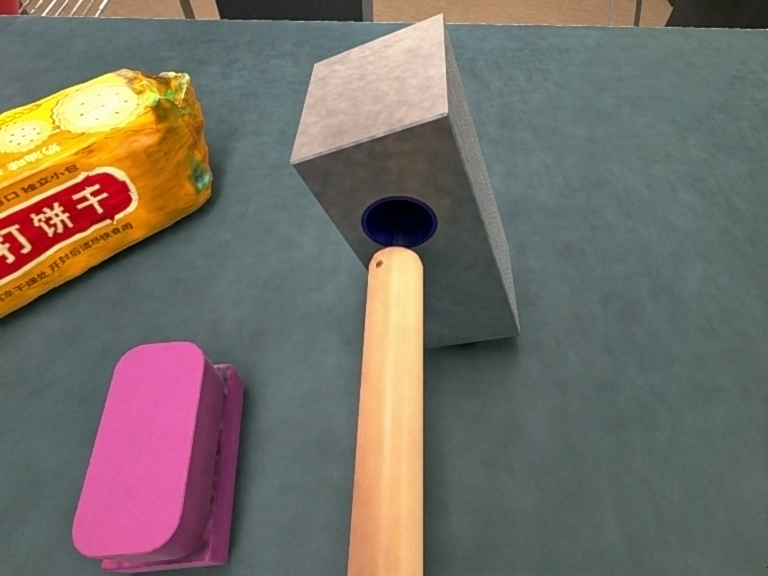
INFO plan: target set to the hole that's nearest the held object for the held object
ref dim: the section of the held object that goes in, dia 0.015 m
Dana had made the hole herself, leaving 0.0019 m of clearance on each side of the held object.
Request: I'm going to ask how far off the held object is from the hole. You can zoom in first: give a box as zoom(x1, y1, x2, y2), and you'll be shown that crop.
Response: zoom(170, 160, 510, 500)
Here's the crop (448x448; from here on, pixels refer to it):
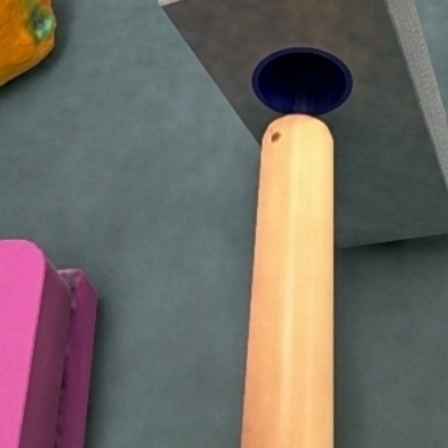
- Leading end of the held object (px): x=298, y=123
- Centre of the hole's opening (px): x=301, y=84
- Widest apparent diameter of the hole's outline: 88 px
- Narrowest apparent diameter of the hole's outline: 61 px
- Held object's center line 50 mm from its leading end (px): x=289, y=363
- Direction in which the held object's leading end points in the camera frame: [0.04, -0.87, 0.49]
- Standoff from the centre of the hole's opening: 6.4 mm
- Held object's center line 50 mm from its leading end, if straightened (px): x=288, y=355
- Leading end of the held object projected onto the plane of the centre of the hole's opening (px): x=299, y=100

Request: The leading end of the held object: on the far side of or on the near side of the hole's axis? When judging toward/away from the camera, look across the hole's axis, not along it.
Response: Far side

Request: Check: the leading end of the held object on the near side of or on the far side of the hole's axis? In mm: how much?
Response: Far side, 5.3 mm

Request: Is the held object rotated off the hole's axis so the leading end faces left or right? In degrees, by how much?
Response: 0 degrees

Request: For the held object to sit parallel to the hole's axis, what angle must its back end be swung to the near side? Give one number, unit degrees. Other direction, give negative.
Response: 5

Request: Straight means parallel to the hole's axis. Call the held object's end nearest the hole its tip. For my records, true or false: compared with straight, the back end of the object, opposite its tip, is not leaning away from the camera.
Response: False
